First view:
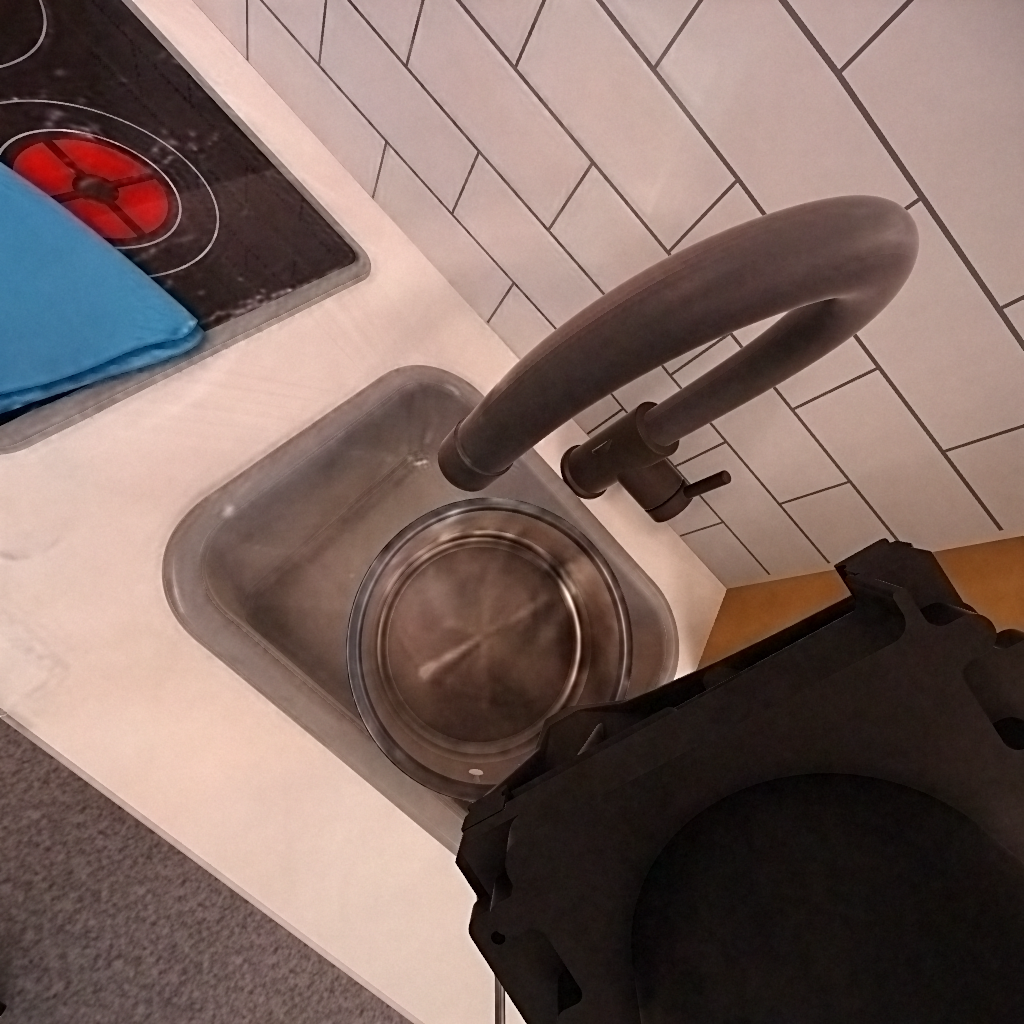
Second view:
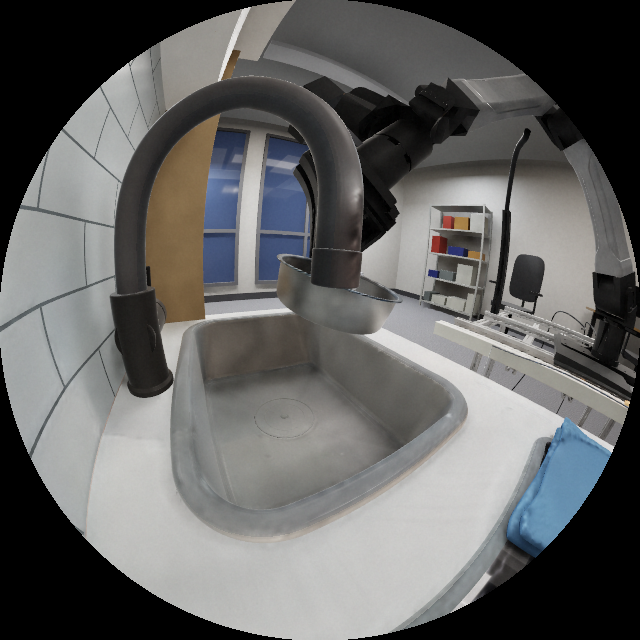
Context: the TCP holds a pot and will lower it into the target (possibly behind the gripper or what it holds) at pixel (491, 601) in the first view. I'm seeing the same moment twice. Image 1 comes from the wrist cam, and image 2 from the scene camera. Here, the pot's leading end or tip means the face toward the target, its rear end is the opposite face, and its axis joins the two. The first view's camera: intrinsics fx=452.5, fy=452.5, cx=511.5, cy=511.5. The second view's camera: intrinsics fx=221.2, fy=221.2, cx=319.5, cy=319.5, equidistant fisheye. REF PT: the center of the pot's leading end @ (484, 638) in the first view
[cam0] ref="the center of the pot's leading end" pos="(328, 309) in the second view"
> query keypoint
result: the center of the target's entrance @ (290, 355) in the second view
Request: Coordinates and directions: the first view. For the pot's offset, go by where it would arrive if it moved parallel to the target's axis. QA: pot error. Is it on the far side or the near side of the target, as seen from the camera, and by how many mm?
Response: Near side, 26 mm

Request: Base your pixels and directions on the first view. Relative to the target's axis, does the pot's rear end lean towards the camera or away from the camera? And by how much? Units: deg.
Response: towards, 15°

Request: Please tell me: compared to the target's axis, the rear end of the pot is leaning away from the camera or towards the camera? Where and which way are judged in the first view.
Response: towards
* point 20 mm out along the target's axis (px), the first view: (510, 595)
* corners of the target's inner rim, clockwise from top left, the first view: (158, 561), (435, 360), (684, 624), (563, 908)
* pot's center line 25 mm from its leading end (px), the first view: (497, 635)
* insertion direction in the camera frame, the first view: [-0.48, 0.30, 0.82]
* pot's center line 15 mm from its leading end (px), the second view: (335, 291)
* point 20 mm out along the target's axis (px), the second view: (291, 332)
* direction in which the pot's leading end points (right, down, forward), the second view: [-0.31, 0.88, 0.35]
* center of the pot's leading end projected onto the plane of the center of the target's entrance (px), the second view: (325, 351)
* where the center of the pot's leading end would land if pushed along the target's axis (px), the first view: (450, 643)

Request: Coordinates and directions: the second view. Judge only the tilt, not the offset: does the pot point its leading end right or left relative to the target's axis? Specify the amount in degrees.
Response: left, 14°

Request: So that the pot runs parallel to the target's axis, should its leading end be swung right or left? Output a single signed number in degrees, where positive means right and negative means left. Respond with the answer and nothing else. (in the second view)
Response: 14

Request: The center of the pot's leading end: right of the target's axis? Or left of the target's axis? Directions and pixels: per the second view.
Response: right

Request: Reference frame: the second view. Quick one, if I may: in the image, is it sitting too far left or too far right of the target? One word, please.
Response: right
